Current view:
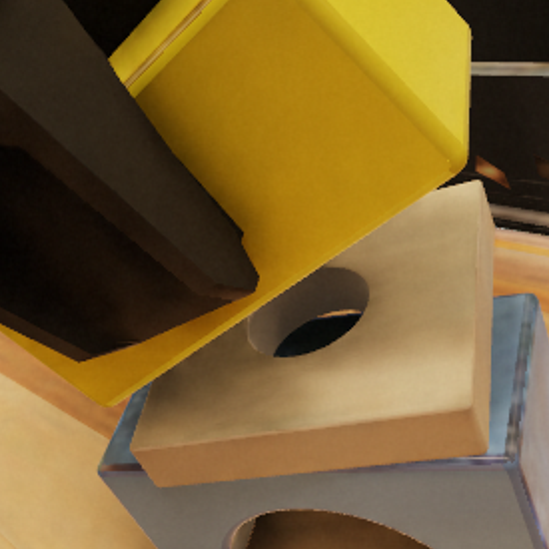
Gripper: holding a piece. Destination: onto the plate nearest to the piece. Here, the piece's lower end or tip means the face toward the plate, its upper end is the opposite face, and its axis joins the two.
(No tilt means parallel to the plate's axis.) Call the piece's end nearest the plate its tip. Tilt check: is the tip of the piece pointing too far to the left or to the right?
right

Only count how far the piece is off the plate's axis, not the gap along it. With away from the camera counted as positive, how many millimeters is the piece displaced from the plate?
-0.8 mm

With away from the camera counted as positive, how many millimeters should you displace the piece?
0.8 mm

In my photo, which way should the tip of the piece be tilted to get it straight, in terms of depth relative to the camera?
Away from the camera

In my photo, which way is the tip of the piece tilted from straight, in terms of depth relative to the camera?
Toward the camera

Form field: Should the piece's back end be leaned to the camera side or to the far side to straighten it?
The back end should be leaned 10° to the camera side.
